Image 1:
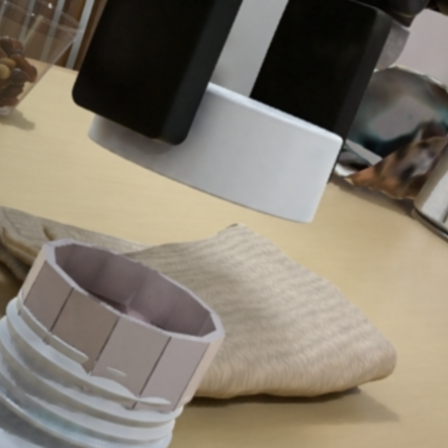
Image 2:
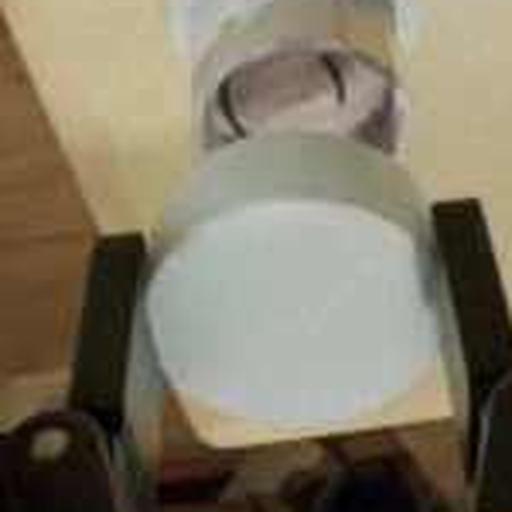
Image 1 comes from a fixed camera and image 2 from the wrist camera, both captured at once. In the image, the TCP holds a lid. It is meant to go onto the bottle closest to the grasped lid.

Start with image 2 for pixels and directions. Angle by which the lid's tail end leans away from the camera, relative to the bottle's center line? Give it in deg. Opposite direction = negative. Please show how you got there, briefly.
If it were straight, the lid would be seen about 46° from end-on
It's seen about 38° from end-on
Its tail end leans 46 - 38 = 8° toward the camera, so its leading end points away from the camera
Answer: -8

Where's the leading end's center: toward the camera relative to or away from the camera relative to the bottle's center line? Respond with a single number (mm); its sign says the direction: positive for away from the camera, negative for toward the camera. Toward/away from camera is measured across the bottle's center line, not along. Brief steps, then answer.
Image 2: leading end at (294, 250), bottle at (302, 128)
Image 1: leading end at (200, 178), bottle at (135, 288)
Let g be the gap along the axis, d the offset away from image 2's camera, and s the offset to the right in image 2
s ≈ -2.0 mm
In image 2 it looks 18.6 mm out along the axis: 0.65 g + 0.76 d + 0.01 s = 18.6
In image 1 it looks 23.2 mm out along the axis: 0.96 g - 0.18 d + 0.22 s = 23.2
Solving: g = 25.2 mm, d = 3.0 mm
Answer: 3.0

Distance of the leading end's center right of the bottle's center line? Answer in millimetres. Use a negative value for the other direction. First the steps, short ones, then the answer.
Leading end at (294, 250), bottle at (302, 128)
Gap along the axis ≈ 25.2 mm
Pushed straight on, it lands at (291, 143)
Its miss has a component of 11.9 px left
Scale that way ≈ 5.91 px/mm
Offset = 11.9 / 5.91 = 2.0 mm
Answer: -2.0
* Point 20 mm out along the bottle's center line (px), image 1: (184, 196)
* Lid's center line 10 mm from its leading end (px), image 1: (220, 128)
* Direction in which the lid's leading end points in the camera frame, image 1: [-0.37, 0.93, 0.03]
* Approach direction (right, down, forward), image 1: [-0.47, 0.87, 0.11]
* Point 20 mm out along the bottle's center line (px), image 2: (306, 212)
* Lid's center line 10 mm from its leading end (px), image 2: (296, 292)
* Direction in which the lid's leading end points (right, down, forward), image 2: [0.03, -0.48, 0.88]
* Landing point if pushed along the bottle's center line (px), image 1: (138, 295)

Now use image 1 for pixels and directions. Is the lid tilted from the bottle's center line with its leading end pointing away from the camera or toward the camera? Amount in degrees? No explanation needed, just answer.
Toward, 5°

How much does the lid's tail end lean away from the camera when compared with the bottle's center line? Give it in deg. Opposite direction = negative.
5

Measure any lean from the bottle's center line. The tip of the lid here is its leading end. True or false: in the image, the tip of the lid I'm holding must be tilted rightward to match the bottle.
False
